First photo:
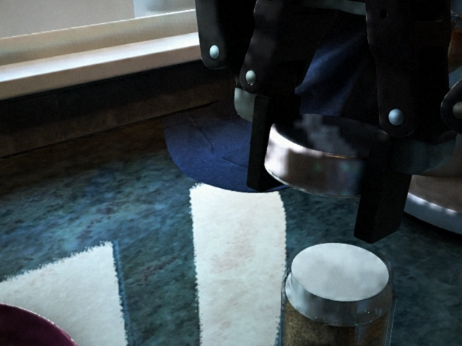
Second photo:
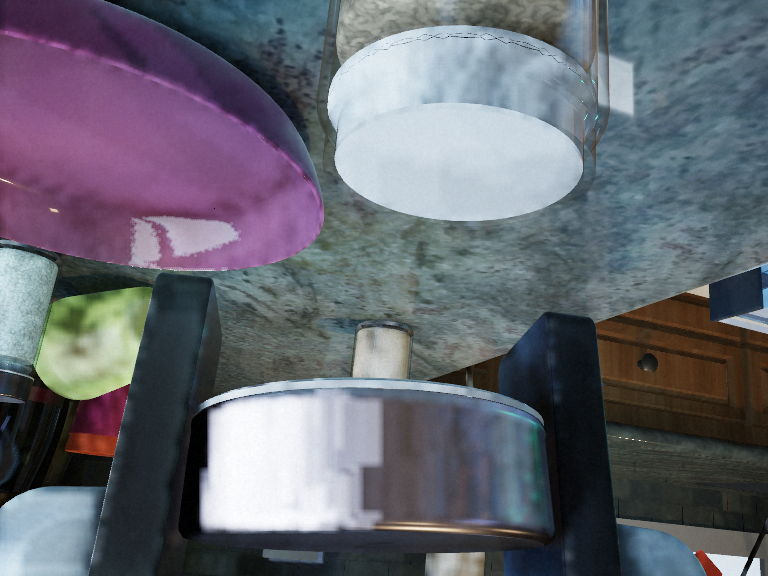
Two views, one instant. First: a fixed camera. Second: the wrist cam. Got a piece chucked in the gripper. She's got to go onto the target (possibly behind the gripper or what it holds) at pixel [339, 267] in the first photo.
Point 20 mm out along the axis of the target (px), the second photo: (446, 306)
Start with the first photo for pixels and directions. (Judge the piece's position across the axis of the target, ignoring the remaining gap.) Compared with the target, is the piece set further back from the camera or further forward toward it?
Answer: Further back
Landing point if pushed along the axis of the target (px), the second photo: (395, 165)
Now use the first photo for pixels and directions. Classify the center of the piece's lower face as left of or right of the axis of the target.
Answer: Left
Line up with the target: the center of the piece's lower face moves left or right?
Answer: Right
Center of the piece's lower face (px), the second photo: (368, 425)
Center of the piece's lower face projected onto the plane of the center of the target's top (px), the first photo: (320, 256)
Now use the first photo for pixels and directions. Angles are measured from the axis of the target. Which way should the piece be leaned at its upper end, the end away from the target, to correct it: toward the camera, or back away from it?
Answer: Toward the camera
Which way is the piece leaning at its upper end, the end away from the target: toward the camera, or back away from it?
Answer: Back away from it
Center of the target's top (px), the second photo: (455, 178)
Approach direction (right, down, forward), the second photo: [0.10, -0.95, 0.30]
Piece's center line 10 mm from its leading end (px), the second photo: (366, 505)
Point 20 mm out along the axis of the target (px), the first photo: (342, 222)
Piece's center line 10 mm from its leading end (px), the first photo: (330, 145)
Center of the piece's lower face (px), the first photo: (325, 170)
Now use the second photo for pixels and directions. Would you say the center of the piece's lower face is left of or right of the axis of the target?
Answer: Left
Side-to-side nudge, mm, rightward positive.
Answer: 9 mm
